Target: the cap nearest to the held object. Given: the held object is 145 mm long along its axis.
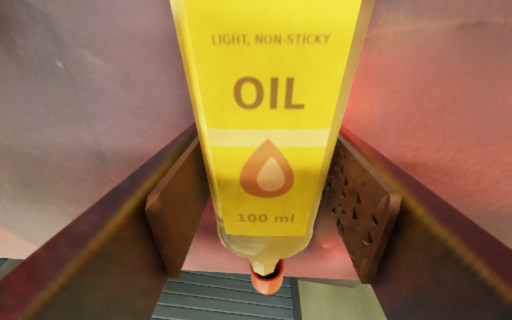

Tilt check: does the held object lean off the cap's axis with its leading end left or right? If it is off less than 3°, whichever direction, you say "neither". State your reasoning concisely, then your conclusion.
Leading end at (263, 261)
50 mm back along its center line: (264, 209)
If it were straight, that would be at (263, 208)
The difference has a component of 1.7 px right
At about 2.23 px/mm, that's 1.7 / 2.23 = 0.8 mm
Its tail end leans asin(0.8 / 50) = 1° that way, so its leading end points left
Answer: neither
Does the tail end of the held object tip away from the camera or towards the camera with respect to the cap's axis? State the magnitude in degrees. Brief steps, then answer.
If it were straight, the held object would be seen about 26° from end-on
It's seen about 25° from end-on
Its tail end leans 26 - 25 = 1° towards the camera, so its leading end points away from the camera
Answer: towards, 1°
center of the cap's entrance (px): (266, 264)
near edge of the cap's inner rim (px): (266, 279)
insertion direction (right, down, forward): [0.03, 0.78, 0.63]
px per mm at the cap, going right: 1.7
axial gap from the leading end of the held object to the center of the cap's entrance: 2.7 mm
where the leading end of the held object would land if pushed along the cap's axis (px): (263, 264)
